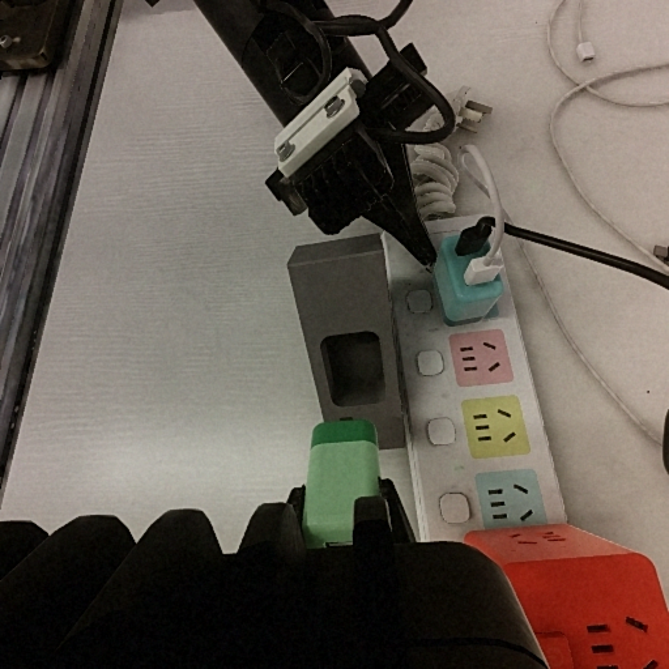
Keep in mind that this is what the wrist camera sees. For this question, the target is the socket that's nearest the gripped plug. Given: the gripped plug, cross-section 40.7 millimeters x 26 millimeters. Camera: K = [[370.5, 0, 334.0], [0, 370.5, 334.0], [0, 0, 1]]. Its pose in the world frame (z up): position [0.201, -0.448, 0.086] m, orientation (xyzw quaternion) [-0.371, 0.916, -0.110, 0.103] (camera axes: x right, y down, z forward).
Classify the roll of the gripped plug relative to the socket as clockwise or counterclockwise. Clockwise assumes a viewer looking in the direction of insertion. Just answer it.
Clockwise

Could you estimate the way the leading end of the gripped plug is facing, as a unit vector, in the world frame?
[0.53, -0.46, -0.71]

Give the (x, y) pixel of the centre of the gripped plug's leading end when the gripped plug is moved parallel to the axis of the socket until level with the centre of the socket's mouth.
[348, 390]

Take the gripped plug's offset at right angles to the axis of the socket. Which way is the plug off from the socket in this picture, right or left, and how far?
Left, 3.3 mm

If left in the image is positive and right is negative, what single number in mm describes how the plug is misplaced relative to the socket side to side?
+3.3 mm

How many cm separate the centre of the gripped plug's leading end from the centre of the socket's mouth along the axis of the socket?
2.92 cm

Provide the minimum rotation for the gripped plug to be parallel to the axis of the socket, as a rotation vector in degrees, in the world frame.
[0, 1, -1]

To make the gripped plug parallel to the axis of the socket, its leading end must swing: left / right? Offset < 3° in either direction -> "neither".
neither

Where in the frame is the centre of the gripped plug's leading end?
[347, 428]

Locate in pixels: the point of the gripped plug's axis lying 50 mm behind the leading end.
[348, 530]

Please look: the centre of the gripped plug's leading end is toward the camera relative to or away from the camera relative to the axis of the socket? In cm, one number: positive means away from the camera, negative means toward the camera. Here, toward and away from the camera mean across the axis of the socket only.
1.25

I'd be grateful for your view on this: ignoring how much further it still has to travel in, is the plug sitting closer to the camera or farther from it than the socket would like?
farther

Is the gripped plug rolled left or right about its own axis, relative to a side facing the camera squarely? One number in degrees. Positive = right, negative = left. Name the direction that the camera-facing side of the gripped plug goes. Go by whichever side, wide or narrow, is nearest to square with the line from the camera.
-6

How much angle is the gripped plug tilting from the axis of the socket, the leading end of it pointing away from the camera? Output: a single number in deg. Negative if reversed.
0

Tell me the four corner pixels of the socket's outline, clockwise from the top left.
[317, 337], [378, 329], [387, 402], [333, 408]

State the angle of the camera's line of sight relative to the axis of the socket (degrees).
34°

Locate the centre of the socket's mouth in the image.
[354, 371]

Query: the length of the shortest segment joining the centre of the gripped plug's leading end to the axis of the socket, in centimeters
1.30 cm
